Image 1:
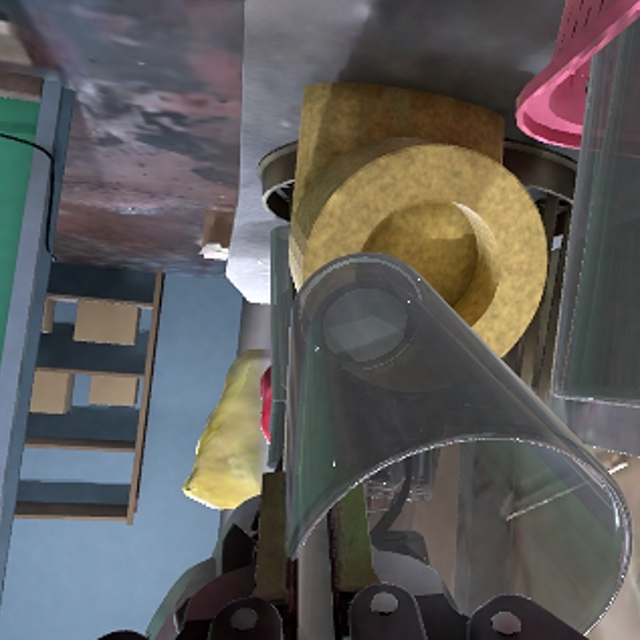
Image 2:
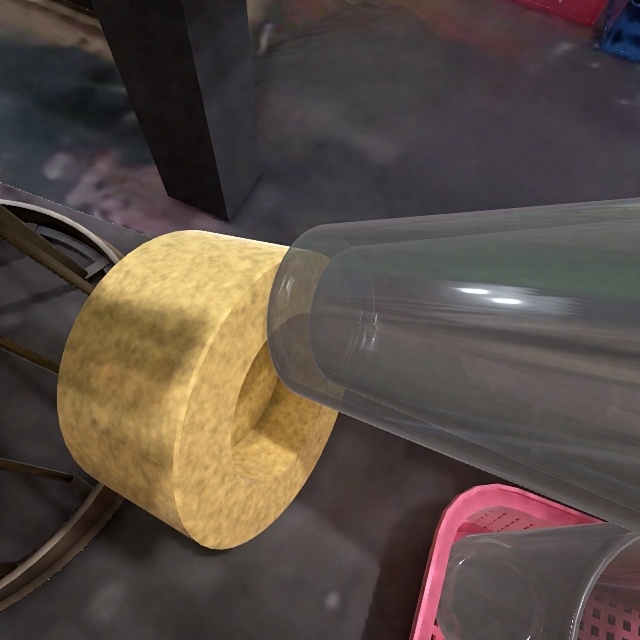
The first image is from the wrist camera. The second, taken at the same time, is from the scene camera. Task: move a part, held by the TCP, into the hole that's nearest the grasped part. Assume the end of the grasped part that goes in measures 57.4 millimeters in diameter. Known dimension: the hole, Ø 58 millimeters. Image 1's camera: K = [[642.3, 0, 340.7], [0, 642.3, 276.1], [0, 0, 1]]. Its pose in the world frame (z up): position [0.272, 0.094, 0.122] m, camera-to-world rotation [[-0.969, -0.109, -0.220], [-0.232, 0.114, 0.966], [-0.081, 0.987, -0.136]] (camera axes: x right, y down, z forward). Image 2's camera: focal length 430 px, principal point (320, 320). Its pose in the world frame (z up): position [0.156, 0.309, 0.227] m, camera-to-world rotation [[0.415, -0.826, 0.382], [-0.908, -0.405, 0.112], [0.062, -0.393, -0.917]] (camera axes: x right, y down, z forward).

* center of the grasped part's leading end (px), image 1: (361, 317)
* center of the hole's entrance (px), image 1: (429, 274)
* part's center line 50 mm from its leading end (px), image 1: (389, 391)
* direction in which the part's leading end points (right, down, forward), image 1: [-0.14, -0.39, 0.91]
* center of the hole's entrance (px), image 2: (289, 398)
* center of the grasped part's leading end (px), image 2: (319, 311)
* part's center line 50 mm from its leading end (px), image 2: (483, 336)
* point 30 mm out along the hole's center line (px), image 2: (371, 428)
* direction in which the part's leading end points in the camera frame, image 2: [-0.83, -0.14, 0.54]
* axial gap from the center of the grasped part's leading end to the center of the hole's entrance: 5.6 mm
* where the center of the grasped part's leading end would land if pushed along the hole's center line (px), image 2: (304, 307)
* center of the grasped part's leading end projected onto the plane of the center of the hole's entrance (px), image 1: (358, 312)

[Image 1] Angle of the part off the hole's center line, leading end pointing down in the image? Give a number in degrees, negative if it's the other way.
-7

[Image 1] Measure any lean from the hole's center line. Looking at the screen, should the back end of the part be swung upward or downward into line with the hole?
upward

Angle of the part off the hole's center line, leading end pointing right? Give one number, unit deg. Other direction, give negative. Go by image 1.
3

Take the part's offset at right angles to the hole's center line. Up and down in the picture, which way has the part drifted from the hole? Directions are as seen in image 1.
Down

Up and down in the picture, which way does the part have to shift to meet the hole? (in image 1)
Up

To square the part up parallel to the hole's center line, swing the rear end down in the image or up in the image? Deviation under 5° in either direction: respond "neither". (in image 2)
neither
